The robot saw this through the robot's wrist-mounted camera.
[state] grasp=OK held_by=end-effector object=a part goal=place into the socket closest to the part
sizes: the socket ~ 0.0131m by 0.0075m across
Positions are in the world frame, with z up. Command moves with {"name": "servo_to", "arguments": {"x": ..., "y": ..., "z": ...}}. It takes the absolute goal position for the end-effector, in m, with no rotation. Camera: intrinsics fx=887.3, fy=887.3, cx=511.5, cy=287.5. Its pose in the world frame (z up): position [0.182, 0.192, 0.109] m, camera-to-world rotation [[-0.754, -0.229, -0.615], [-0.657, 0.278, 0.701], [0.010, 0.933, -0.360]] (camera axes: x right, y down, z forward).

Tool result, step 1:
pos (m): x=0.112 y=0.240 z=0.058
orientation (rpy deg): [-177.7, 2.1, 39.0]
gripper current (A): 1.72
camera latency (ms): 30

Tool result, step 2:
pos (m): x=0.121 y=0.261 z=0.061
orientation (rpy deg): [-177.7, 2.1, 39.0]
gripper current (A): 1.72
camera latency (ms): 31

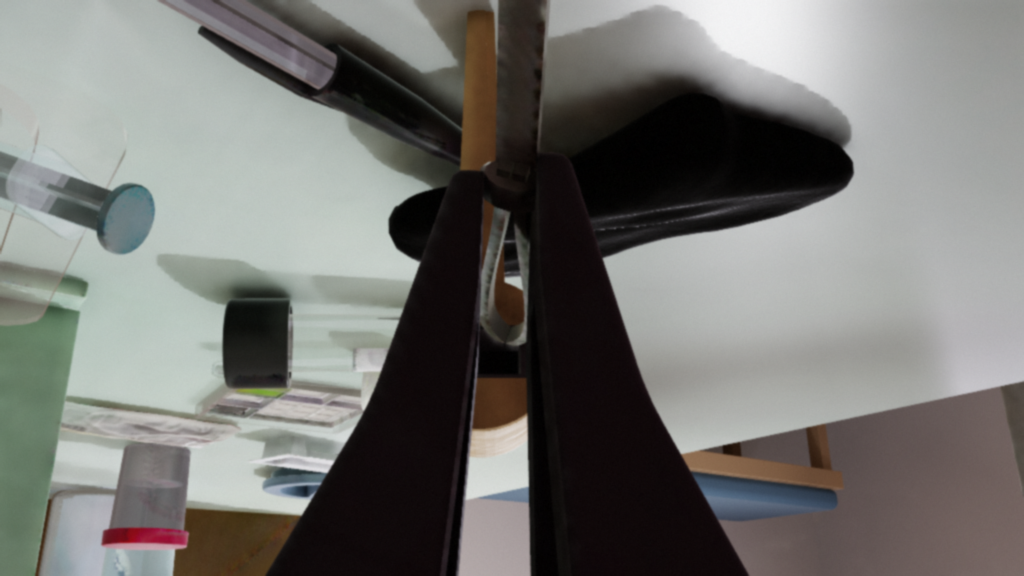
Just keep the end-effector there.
{"name": "servo_to", "arguments": {"x": 0.121, "y": 0.261, "z": 0.061}}
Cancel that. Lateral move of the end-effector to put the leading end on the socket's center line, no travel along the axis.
{"name": "servo_to", "arguments": {"x": 0.124, "y": 0.264, "z": 0.061}}
